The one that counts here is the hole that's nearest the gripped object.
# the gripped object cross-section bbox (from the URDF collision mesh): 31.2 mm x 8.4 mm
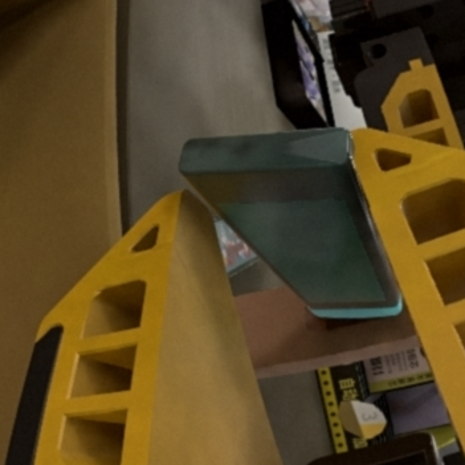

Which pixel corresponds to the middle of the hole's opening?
(348, 309)
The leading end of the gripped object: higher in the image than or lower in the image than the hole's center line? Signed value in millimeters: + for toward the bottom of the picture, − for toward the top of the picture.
0.9
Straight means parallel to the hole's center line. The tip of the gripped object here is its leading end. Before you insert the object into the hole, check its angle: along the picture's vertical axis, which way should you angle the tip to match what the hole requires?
Up
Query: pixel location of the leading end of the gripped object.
(359, 307)
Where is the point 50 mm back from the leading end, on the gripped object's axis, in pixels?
(332, 266)
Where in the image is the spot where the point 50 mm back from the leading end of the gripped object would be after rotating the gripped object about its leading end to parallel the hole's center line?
(314, 278)
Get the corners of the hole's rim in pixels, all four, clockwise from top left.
(302, 304), (390, 283), (397, 314), (307, 334)
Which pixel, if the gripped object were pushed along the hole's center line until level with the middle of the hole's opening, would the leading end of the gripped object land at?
(365, 311)
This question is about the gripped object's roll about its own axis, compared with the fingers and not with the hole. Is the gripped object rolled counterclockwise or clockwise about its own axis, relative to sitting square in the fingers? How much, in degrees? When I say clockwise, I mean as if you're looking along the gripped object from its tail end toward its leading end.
clockwise, 16°
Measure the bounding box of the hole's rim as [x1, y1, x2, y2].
[302, 283, 397, 334]
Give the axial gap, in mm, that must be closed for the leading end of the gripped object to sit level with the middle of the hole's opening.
9.0 mm
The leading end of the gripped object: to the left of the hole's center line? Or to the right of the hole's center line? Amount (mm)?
right, 6.2 mm
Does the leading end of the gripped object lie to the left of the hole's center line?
no
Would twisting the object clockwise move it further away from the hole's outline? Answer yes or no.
Yes
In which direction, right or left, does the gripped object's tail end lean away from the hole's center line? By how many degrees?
right, 6°
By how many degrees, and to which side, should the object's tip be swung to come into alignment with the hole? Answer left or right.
6 degrees, right
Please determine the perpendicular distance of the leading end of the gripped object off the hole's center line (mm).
6.3 mm
